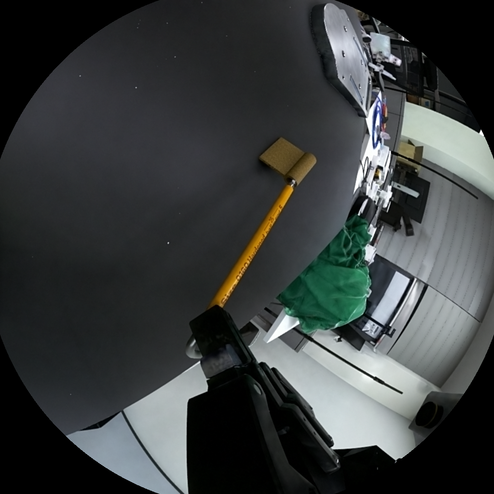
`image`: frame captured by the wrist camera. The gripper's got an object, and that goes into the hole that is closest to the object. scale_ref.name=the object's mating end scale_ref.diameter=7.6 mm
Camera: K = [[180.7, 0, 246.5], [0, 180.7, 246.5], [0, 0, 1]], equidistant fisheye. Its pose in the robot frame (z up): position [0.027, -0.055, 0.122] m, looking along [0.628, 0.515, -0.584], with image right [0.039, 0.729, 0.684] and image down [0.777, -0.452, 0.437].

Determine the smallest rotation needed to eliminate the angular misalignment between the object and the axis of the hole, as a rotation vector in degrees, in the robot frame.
[11, 6, 6]
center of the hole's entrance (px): (290, 181)

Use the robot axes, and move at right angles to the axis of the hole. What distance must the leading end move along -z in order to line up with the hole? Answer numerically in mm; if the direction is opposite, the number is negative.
+7.1
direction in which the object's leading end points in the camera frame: [0.50, -0.79, 0.36]

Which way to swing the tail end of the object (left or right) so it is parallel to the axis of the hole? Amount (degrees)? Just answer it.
left, 6°

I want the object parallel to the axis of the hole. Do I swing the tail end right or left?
left

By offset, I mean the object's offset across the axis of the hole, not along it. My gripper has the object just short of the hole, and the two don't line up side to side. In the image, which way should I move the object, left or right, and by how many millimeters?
Left, 2.1 mm
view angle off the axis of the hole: 56°
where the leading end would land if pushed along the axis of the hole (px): (295, 178)

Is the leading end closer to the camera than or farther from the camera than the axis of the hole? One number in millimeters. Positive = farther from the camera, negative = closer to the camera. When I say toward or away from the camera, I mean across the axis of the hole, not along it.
-8.8

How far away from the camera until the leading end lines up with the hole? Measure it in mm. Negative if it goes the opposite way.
+8.8
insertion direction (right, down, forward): [0.62, -0.77, 0.15]

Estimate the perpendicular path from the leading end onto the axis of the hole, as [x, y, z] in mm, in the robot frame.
[4.9, 2.7, -7.1]
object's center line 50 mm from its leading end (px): (268, 221)
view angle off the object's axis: 43°
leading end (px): (293, 180)

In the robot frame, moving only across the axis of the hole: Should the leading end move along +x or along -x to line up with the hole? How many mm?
+x, 4.9 mm

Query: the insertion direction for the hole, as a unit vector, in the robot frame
[-0.48, 0.88, 0.00]

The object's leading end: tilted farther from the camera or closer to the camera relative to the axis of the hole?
farther
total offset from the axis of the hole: 9.1 mm
